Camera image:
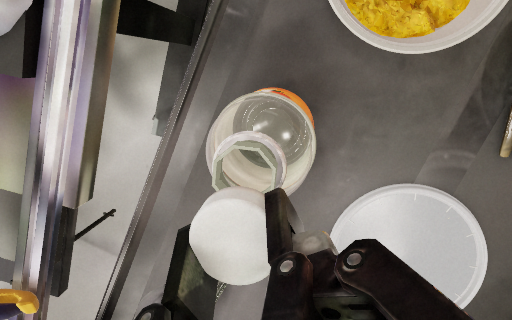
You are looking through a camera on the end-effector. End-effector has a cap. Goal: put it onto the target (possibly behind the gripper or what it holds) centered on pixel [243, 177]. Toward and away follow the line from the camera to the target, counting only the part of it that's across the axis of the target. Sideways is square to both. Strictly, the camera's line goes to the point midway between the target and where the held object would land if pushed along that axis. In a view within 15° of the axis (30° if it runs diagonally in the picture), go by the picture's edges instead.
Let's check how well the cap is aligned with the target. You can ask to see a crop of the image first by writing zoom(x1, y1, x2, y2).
zoom(100, 80, 340, 320)
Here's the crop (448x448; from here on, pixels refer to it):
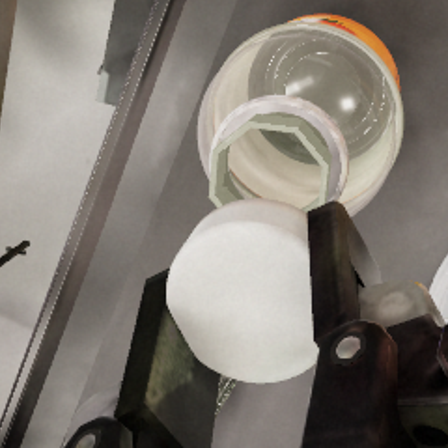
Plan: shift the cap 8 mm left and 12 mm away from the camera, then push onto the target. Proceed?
No. That move goes the wrong way. Swing the cap's tail end 3 degrees toward the camera, pivoting on its leading end. Move the cap 8 mm left and 12 mm toward the camera. Then guide it straight on.
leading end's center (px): (263, 275)
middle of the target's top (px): (267, 181)
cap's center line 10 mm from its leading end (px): (253, 297)
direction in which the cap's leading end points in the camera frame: [0.16, -0.26, 0.95]
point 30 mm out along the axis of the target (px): (243, 222)
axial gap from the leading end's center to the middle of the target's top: 21 mm
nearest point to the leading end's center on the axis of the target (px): (251, 208)
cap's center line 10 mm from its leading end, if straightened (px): (255, 295)
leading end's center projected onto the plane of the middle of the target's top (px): (278, 241)
